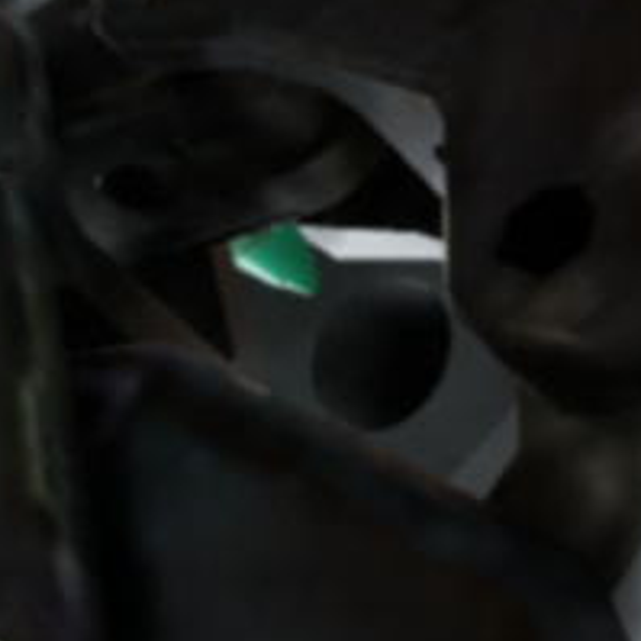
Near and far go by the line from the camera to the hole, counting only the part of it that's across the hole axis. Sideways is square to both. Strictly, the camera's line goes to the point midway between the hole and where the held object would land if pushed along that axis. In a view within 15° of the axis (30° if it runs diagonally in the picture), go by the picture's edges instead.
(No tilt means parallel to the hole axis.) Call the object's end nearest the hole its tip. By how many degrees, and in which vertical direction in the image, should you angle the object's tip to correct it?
9° up
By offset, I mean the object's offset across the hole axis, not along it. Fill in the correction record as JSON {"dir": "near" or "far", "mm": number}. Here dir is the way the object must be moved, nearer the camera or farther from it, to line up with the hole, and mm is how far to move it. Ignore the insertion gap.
{"dir": "near", "mm": 9.5}
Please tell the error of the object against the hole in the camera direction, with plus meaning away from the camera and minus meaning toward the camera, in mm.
+9.5 mm
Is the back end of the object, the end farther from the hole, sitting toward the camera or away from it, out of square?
Away from it
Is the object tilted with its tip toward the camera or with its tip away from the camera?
It's tilted 10° with its tip toward the camera.
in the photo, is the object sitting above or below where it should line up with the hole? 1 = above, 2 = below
1
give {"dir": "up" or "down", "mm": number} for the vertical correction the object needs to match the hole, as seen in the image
{"dir": "down", "mm": 2.0}
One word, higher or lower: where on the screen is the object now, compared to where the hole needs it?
higher
